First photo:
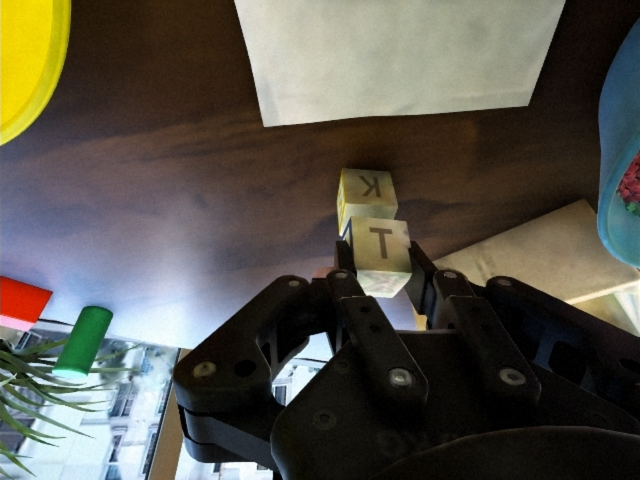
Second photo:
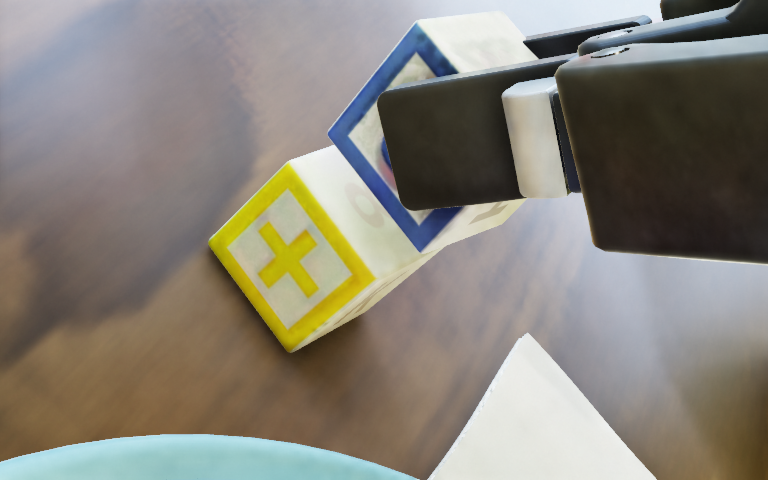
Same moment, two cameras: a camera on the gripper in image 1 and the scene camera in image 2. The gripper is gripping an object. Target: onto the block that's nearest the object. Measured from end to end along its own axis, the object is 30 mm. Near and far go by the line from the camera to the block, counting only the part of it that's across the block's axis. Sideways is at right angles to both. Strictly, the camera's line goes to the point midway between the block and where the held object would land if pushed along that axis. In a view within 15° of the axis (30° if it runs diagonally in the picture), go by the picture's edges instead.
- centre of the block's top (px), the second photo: (374, 201)
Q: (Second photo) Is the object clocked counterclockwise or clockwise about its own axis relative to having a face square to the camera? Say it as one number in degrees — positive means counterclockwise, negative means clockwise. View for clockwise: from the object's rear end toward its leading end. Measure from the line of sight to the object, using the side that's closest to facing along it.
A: -18
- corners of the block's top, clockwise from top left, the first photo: (345, 203), (399, 205), (386, 239), (338, 237)
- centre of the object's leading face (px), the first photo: (370, 233)
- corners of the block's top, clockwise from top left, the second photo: (288, 159), (367, 128), (453, 240), (380, 282)
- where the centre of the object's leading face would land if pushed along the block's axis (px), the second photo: (382, 211)
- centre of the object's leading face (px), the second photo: (415, 181)
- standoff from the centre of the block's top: 10.4 mm
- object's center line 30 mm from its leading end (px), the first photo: (375, 284)
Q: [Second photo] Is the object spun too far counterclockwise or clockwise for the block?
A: Clockwise
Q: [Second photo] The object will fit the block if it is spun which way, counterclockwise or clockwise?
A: counterclockwise
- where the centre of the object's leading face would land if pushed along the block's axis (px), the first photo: (368, 219)
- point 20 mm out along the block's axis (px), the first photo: (371, 250)
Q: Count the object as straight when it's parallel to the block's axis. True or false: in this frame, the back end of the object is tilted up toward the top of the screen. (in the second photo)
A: True
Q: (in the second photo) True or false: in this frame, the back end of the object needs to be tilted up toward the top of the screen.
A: False
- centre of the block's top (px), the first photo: (367, 222)
